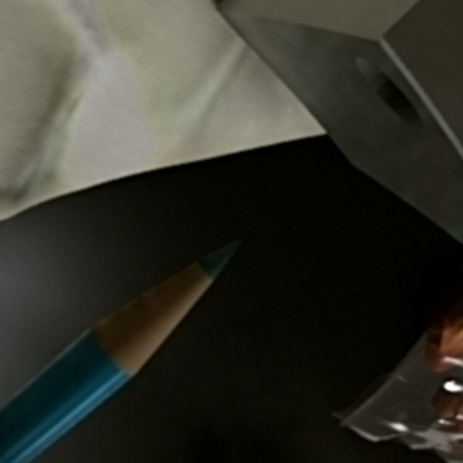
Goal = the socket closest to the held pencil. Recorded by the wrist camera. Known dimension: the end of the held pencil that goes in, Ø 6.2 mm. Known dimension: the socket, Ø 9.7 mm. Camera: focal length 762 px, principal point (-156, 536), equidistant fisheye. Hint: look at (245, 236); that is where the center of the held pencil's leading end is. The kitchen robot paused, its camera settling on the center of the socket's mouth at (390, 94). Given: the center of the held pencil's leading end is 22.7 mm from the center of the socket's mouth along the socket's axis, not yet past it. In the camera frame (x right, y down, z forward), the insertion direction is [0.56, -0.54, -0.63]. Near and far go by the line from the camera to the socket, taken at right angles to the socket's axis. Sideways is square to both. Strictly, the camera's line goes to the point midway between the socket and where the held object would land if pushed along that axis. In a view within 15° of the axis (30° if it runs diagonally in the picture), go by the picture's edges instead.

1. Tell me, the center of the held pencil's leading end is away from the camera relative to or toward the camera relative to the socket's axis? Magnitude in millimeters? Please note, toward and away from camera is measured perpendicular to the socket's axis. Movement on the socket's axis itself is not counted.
1.6 mm away

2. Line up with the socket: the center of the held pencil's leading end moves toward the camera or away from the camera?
toward

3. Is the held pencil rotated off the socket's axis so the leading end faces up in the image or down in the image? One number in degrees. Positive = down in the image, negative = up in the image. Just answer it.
+1.6

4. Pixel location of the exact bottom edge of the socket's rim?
(423, 132)

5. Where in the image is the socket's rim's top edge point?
(356, 58)

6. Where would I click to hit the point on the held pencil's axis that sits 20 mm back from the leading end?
(113, 350)

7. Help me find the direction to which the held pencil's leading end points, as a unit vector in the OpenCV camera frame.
[0.58, -0.52, -0.62]

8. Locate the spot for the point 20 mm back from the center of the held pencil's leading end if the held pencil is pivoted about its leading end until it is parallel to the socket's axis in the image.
(117, 353)

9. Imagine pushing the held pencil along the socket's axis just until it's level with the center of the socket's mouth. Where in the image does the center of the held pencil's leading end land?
(390, 100)
